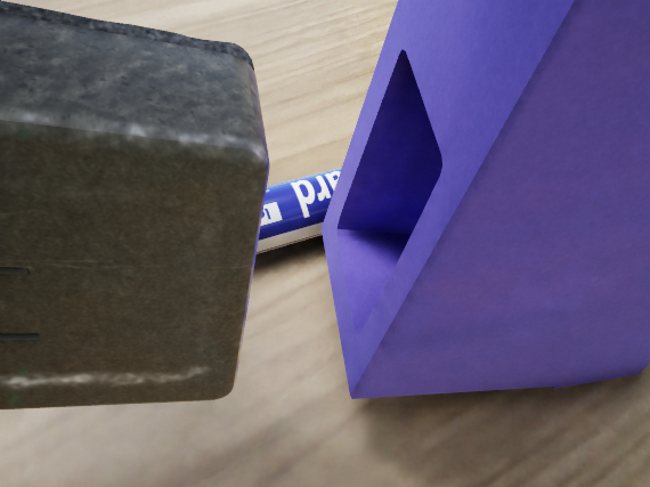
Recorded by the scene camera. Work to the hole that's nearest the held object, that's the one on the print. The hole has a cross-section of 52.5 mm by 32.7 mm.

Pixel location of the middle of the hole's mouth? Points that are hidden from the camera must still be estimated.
[378, 204]

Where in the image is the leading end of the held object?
[245, 234]

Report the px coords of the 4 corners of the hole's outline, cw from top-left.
[403, 42], [445, 167], [357, 341], [335, 227]

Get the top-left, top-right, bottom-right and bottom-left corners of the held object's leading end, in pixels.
[256, 48], [274, 156], [235, 400], [227, 280]

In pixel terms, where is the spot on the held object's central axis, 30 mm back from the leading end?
[22, 220]

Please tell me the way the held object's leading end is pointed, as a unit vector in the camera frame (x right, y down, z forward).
[0.91, 0.03, 0.41]

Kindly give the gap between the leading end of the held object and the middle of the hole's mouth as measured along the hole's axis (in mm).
27.6 mm

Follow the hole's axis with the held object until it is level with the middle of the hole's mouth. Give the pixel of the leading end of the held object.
[403, 243]

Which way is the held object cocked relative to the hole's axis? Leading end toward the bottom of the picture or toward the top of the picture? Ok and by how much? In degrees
0 deg

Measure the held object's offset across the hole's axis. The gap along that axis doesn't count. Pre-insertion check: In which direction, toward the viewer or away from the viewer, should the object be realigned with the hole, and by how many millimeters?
Away from the viewer, 14.9 mm

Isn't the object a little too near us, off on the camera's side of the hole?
Yes

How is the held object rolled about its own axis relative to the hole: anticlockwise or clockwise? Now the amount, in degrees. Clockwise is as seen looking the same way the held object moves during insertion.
anticlockwise, 10 deg

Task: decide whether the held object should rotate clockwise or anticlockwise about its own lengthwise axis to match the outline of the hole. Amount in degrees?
clockwise, 10 deg

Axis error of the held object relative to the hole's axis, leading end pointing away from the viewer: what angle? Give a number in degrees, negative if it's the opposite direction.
-1
